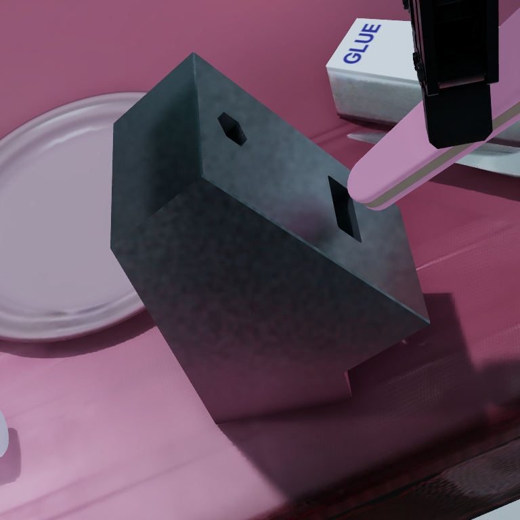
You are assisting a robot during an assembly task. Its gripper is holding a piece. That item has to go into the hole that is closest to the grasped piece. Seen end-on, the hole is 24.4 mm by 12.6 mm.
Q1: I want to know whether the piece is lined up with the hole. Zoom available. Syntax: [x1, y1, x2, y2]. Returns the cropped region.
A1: [230, 20, 520, 310]
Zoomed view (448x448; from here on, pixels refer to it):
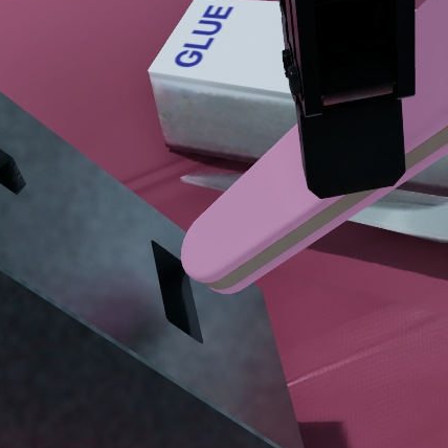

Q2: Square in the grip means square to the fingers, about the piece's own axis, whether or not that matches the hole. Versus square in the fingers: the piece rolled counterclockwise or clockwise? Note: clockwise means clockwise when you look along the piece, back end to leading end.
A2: Counterclockwise

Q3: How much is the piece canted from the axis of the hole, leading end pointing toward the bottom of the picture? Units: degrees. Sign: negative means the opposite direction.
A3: 4

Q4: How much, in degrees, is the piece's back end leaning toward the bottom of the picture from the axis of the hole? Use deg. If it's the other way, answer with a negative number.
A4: -4

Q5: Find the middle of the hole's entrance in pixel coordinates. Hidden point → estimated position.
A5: (176, 291)

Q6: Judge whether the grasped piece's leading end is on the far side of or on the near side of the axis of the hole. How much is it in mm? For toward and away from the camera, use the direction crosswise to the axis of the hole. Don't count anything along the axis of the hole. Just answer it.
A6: 0.3 mm to the near side

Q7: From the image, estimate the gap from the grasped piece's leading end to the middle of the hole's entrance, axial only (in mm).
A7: 5.9

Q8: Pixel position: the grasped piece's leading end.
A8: (194, 273)

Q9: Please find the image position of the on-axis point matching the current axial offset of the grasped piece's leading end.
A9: (198, 276)

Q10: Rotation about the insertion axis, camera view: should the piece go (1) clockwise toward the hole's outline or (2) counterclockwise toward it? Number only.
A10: 1

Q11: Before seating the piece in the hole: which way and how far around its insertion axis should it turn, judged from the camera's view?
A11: clockwise 5°

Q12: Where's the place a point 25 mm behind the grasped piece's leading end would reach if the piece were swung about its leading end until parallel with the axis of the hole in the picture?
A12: (288, 208)
